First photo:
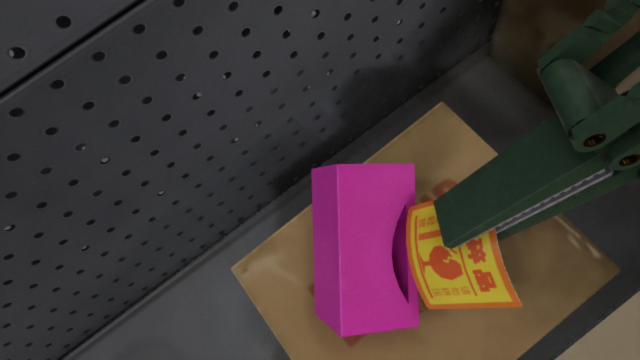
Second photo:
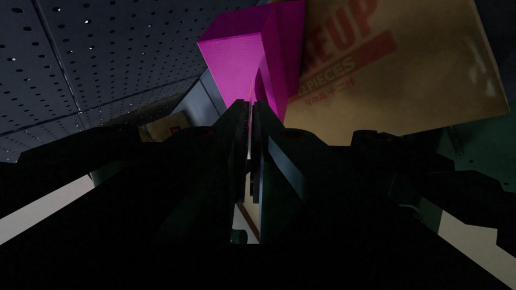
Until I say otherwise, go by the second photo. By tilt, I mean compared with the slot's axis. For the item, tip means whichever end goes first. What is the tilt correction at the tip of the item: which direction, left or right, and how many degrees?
Right, 9°
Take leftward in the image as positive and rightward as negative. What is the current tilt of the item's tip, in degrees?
9°
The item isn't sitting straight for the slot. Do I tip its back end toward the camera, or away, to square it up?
Away
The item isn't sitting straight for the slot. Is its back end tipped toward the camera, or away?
Toward
